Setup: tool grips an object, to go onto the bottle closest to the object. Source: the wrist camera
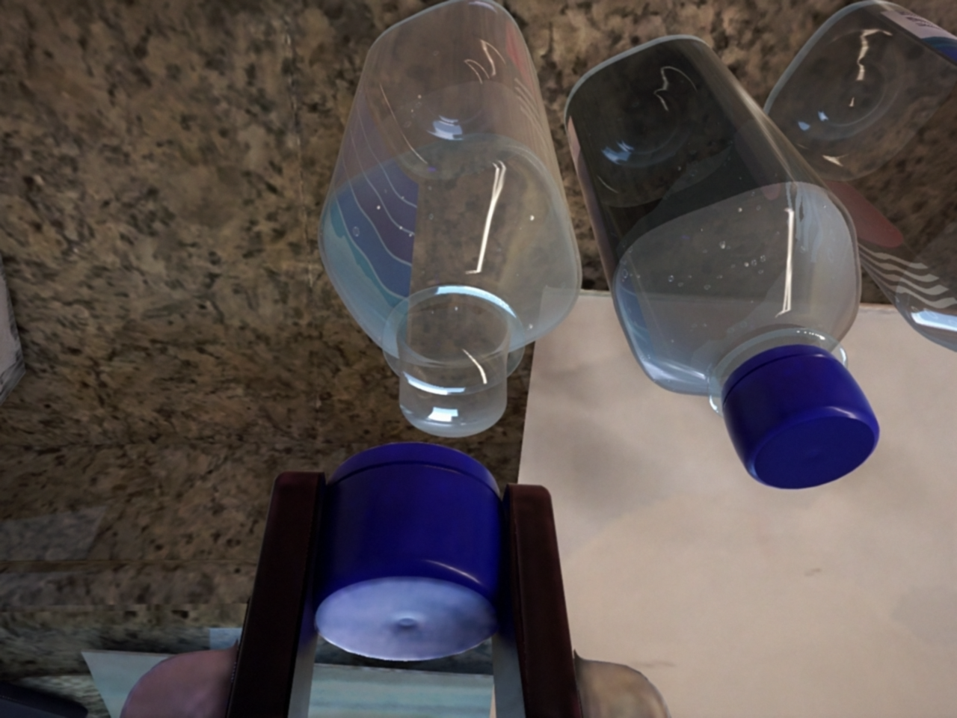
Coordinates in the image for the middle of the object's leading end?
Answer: [413, 495]

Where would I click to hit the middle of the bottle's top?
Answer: [453, 402]

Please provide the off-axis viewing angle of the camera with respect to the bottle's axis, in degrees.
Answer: 47 deg

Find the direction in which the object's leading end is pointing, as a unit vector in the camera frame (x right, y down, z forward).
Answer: [-0.03, -0.68, 0.73]

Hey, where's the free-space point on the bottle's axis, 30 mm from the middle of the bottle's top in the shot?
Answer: [452, 525]

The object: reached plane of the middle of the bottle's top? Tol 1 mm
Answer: no

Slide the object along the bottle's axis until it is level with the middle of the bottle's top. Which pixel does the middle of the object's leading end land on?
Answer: [420, 366]

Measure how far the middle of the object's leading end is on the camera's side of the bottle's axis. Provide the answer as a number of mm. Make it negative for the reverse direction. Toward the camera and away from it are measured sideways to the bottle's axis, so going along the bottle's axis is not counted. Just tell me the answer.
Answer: 10

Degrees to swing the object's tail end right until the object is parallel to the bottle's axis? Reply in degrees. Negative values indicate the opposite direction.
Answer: 0
